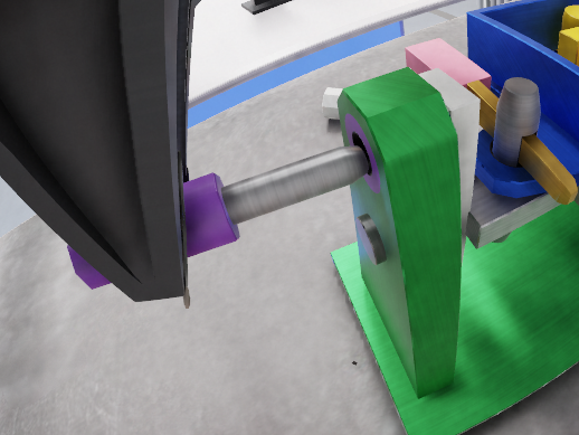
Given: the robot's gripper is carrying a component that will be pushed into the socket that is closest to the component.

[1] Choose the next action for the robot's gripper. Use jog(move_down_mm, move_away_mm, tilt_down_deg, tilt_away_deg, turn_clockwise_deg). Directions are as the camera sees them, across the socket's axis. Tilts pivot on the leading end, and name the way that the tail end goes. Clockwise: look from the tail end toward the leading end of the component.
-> jog(-1.2, 2.3, 4, 2, 0)
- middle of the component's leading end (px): (363, 159)
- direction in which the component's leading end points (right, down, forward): [0.94, -0.33, 0.05]
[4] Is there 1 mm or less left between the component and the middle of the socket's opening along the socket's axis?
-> yes
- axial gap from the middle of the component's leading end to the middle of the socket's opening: 0.8 mm
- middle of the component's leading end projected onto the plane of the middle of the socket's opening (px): (366, 157)
